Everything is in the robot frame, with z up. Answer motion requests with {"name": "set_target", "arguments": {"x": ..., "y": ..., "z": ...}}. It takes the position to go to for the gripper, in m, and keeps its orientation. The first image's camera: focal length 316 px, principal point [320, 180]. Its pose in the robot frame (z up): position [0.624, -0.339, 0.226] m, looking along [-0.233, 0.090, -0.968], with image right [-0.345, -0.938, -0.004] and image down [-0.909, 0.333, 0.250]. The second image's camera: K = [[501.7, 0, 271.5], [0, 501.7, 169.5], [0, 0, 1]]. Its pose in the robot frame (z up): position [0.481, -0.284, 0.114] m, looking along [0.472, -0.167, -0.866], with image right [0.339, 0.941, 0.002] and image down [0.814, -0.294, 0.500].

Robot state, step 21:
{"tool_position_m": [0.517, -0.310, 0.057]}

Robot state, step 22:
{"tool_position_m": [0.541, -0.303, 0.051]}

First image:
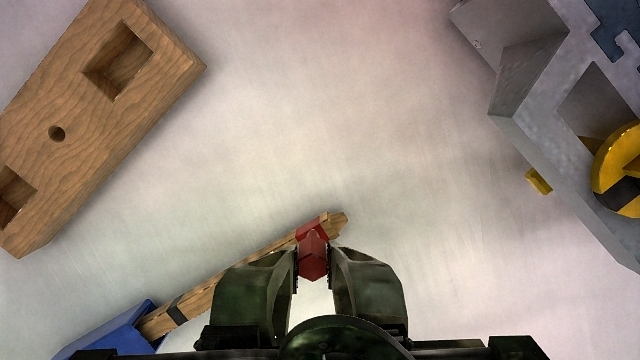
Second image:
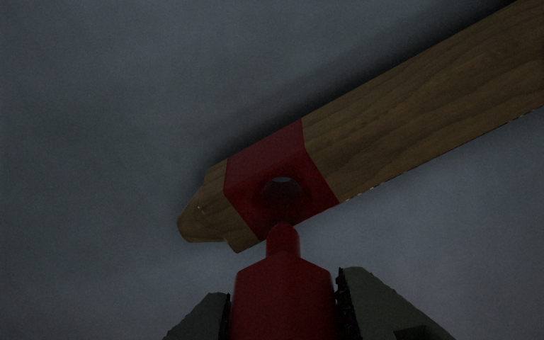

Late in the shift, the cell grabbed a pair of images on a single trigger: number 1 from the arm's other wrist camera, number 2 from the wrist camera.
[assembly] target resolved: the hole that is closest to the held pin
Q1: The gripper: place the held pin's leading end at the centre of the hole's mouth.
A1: {"name": "set_target", "arguments": {"x": 0.535, "y": -0.301, "z": 0.051}}
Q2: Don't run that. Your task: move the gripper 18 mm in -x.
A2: {"name": "set_target", "arguments": {"x": 0.523, "y": -0.303, "z": 0.051}}
